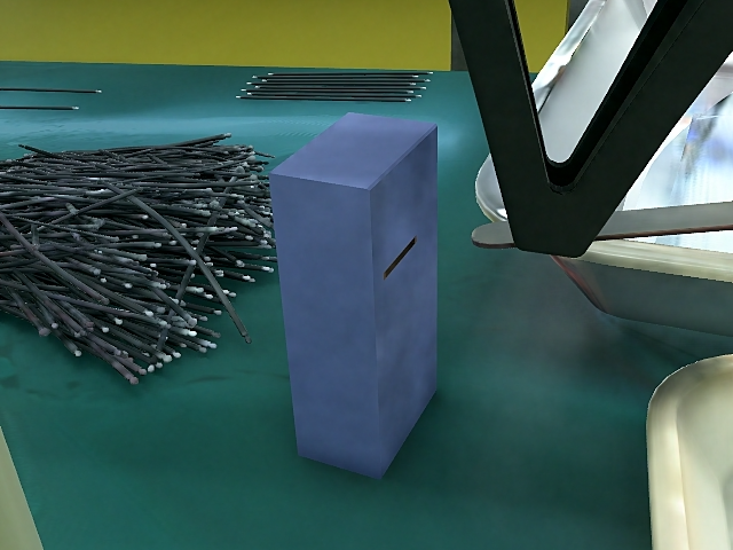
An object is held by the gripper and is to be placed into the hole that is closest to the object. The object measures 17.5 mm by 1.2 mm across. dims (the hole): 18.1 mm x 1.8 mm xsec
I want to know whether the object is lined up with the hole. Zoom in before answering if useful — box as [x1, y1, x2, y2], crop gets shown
[293, 30, 733, 470]
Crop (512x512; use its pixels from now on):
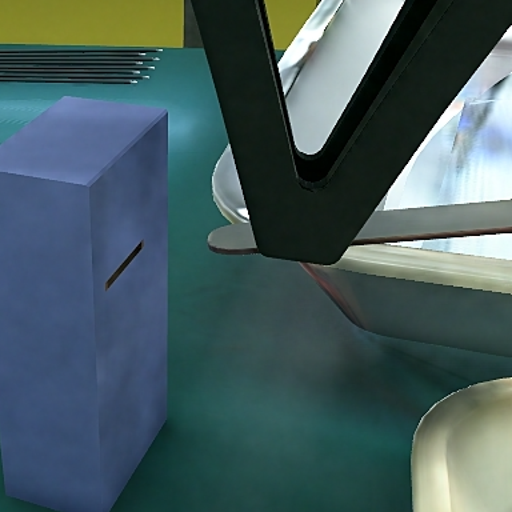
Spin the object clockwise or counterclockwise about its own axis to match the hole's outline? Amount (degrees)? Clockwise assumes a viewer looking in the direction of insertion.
9° counterclockwise
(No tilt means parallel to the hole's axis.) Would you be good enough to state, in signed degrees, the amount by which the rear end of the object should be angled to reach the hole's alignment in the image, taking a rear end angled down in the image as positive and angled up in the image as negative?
+15°
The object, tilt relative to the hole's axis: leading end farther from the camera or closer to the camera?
Closer
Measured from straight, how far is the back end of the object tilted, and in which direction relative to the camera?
11°, away from the camera
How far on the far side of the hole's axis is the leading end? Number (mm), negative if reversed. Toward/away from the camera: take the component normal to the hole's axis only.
-2.4
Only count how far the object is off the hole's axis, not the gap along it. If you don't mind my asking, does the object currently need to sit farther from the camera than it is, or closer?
farther
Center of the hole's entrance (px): [125, 264]
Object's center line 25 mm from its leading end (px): [338, 230]
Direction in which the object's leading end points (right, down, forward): [-0.98, 0.07, 0.20]
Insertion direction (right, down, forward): [-0.91, -0.18, 0.38]
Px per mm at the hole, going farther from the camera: 1.7
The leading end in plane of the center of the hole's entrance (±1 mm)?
No
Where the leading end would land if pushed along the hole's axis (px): [127, 226]
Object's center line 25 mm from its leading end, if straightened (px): [334, 263]
